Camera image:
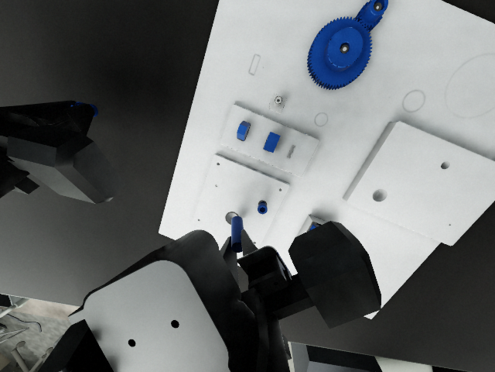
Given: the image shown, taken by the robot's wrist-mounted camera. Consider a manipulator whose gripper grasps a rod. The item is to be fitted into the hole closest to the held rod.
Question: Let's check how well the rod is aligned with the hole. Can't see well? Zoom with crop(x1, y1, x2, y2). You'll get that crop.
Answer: crop(190, 180, 290, 280)
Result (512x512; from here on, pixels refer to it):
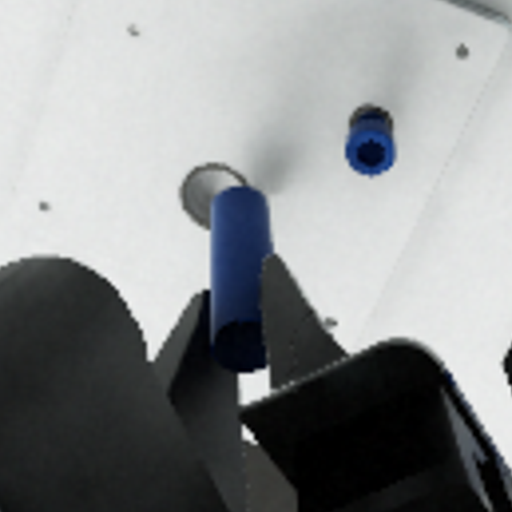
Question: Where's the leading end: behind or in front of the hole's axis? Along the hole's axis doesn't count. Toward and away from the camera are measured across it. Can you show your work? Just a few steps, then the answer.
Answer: Leading end at (239, 208), hole at (215, 197)
Gap along the axis ≈ 9.4 mm
Pushed straight in, it lands at (244, 192)
Its miss has a component of 14.8 px toward the viewer
Scale that way ≈ 3.18 px/mm
Offset = 14.8 / 3.18 = 4.7 mm
Answer: In front
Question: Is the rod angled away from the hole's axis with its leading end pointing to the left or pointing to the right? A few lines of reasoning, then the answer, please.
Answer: Leading end at (239, 208)
30 mm back along its center line: (244, 285)
If it were straight, that would be at (219, 268)
The difference has a component of 29.7 px to the right
At about 4.23 px/mm, that's 29.7 / 4.23 = 7.0 mm
Its tail end leans asin(7.0 / 30) = 13° that way, so its leading end points to the left
Answer: Left
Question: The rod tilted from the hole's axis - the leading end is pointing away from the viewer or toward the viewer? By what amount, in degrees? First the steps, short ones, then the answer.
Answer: Leading end at (239, 208)
30 mm back along its center line: (244, 285)
If it were straight, that would be at (219, 268)
The difference has a component of 9.5 px away from the viewer
At about 3.7 px/mm, that's 9.5 / 3.7 = 2.6 mm
Its tail end leans asin(2.6 / 30) = 5° that way, so its leading end points toward the viewer
Answer: Toward, 5 degrees
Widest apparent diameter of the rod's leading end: 59 px
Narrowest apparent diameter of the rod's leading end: 48 px
